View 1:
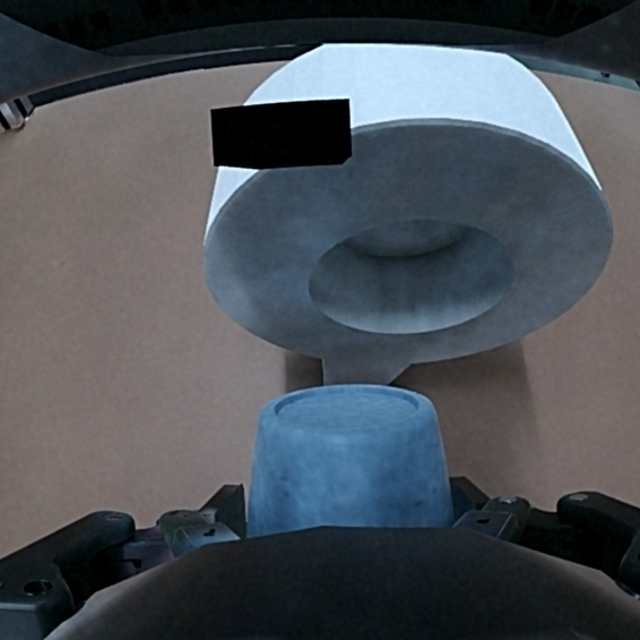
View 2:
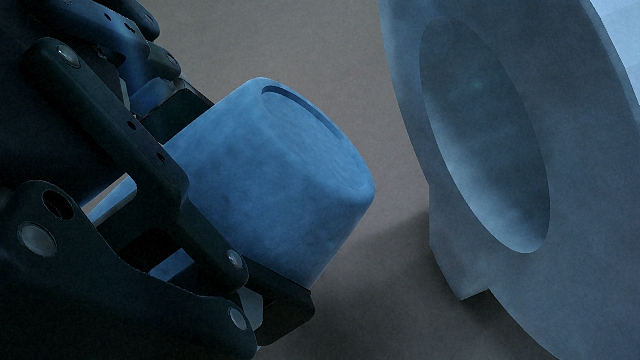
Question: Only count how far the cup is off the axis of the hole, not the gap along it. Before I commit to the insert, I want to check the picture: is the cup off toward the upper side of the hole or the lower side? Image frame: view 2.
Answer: It's off toward the upper side in the picture.

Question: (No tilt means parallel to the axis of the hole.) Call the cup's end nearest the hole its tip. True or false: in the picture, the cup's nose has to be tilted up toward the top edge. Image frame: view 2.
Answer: False

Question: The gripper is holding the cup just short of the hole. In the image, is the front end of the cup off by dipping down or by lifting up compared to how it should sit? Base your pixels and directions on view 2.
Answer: up

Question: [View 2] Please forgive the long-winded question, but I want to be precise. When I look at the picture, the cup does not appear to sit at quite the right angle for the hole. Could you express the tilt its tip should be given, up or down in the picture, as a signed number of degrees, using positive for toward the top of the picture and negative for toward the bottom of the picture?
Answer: -22.1°

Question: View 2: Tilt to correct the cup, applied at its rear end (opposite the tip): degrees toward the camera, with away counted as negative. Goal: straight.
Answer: 26.0°

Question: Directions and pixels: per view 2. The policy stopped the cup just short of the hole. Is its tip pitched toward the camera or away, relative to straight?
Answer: Its tip is pitched toward the camera.

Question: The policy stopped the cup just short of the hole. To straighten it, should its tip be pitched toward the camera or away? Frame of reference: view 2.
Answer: Its tip should be pitched away from the camera.

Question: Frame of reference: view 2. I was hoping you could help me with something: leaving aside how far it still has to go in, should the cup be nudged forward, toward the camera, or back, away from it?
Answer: forward

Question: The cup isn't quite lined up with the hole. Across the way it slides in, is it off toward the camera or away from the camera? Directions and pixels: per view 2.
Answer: away
